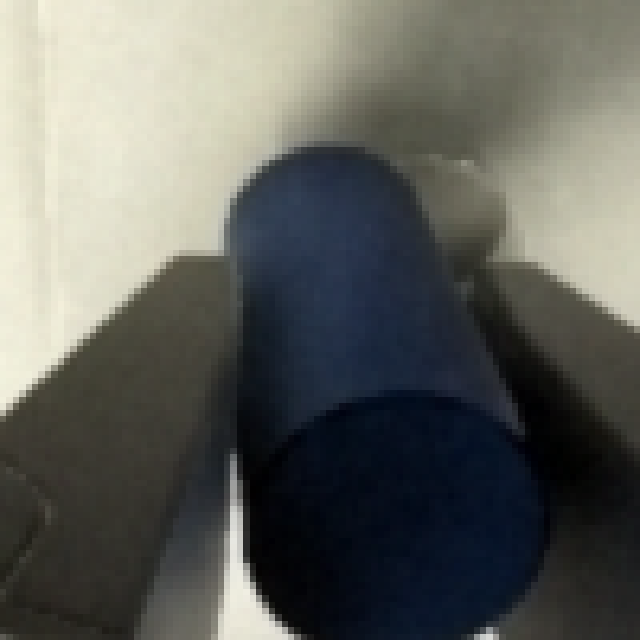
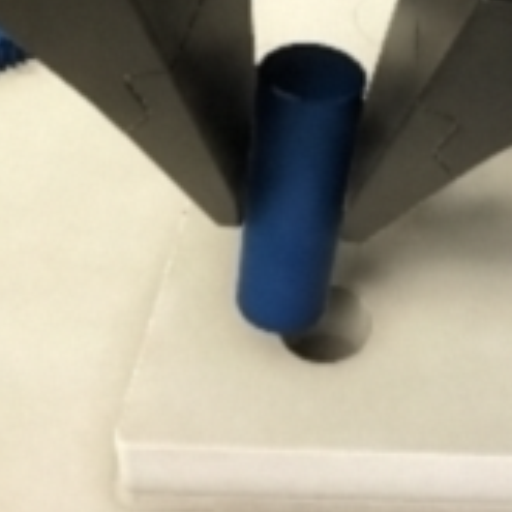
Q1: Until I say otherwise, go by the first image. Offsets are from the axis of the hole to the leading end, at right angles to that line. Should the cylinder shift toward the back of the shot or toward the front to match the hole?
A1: Toward the back

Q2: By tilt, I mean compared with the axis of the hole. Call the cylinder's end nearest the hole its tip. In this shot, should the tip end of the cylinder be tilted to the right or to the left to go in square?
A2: It should be tilted to the right.

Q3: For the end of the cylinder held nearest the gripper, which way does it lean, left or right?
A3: right

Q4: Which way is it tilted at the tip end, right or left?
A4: left

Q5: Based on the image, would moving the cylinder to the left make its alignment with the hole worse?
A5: Yes

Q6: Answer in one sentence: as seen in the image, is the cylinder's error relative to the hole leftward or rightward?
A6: Its error is leftward.

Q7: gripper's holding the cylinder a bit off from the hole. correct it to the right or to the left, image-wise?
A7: to the right
